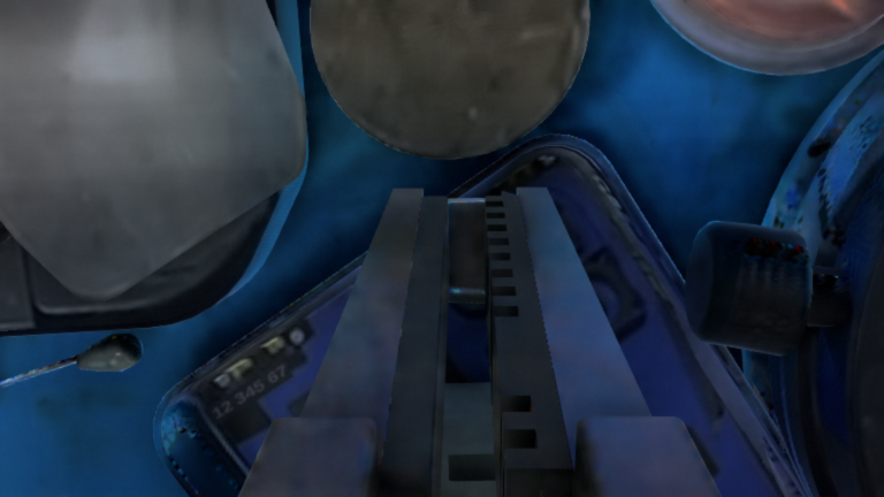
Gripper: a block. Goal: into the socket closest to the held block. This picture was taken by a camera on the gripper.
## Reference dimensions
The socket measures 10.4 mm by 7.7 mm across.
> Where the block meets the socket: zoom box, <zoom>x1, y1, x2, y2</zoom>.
<zoom>250, 47, 700, 497</zoom>
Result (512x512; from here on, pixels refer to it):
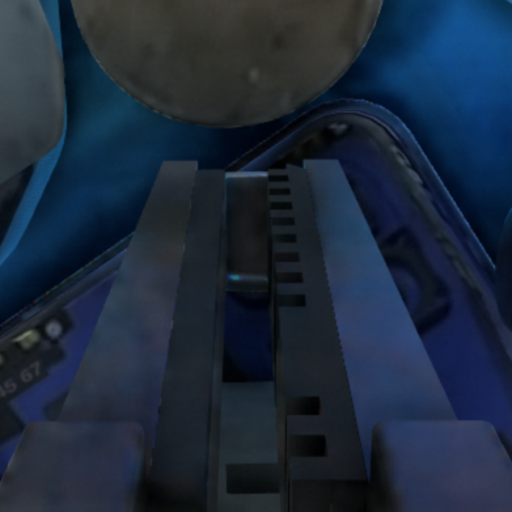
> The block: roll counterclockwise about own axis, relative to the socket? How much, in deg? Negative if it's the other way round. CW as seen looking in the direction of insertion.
8
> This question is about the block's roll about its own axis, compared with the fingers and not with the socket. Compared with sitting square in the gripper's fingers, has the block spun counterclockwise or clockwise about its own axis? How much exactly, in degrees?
counterclockwise, 9°
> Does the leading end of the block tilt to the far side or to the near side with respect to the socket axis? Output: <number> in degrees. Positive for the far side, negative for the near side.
1
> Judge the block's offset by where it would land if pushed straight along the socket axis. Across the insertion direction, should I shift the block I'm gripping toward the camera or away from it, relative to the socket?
I should shift it toward the camera.
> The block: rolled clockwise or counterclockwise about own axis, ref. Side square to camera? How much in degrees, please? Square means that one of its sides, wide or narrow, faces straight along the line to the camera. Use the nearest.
counterclockwise, 9°
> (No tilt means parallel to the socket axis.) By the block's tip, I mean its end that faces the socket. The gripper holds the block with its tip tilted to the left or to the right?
The tip is tilted to the left.
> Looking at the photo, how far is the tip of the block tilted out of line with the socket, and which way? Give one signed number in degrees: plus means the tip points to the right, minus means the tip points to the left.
-2°
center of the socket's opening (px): (274, 477)
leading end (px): (251, 289)
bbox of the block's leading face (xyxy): [219, 284, 283, 294]
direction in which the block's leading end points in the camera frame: [0.00, 0.99, 0.17]
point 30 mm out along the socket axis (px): (268, 200)
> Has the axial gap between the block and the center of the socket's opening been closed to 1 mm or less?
no
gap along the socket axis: 19.8 mm
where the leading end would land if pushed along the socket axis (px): (255, 463)
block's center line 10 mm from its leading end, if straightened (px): (248, 197)
